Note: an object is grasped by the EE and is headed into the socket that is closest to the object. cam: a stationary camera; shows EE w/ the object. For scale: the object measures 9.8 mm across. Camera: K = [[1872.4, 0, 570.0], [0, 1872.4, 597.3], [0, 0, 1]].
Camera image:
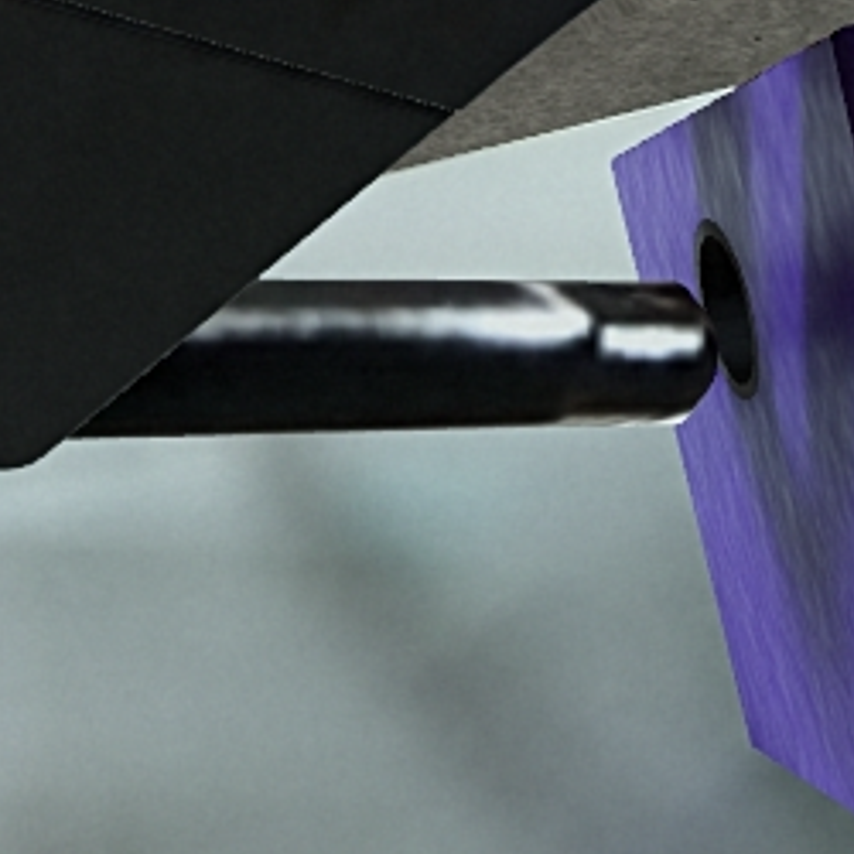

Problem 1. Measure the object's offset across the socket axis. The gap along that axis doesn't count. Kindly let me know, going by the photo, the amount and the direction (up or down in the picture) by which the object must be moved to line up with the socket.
Up, 2.4 mm
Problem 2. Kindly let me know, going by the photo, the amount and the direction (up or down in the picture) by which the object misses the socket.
Down, 2.4 mm
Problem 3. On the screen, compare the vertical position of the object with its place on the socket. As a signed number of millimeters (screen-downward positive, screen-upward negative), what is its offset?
+2.4 mm
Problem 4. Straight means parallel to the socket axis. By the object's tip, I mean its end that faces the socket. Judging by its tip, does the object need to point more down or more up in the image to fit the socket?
up
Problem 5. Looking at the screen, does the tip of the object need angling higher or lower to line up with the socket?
Higher
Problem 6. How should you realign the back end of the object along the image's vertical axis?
Tilt it down
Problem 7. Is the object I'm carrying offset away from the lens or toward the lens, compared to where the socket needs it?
It's offset toward the lens.
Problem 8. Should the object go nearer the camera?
No
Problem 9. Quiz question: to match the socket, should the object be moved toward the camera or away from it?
Away from it
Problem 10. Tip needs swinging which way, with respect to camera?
Toward the camera.
